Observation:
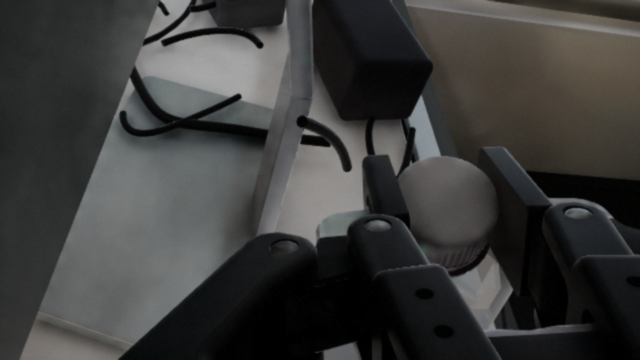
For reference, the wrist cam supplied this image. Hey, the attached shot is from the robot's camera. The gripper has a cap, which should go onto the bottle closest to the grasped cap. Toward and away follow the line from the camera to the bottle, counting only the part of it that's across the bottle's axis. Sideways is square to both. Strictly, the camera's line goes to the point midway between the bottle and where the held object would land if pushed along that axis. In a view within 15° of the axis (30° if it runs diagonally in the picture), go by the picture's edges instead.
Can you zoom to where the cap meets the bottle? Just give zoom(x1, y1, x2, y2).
zoom(340, 120, 560, 340)
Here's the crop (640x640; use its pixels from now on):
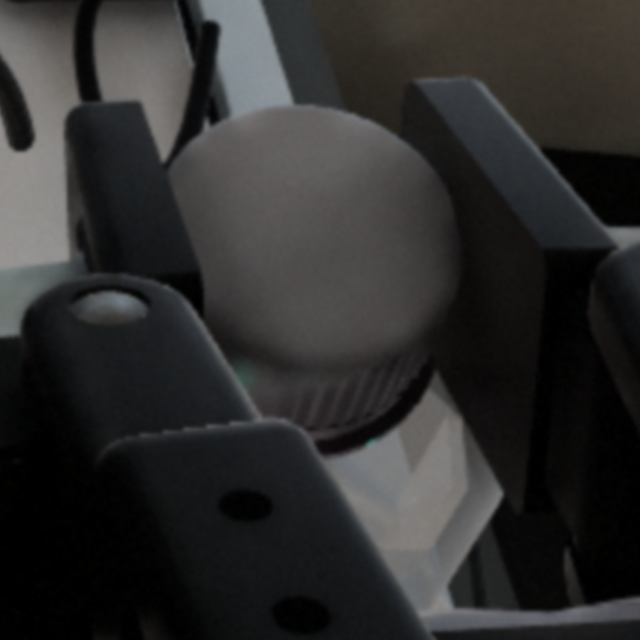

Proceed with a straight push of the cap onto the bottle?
No. Swing the cap's upper end 4° right and 19° away from the camera, pivoting on its leading end. Shift the cap 0.0099 m right and 0.0010 m toward the camera. Then push it straight on.

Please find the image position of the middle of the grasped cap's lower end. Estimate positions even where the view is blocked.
[281, 321]

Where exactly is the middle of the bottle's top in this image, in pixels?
[356, 427]

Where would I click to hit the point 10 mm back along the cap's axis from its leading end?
[297, 265]

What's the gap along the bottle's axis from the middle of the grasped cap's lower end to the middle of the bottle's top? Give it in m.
0.0066 m

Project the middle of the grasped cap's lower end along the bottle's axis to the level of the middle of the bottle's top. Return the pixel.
[259, 370]
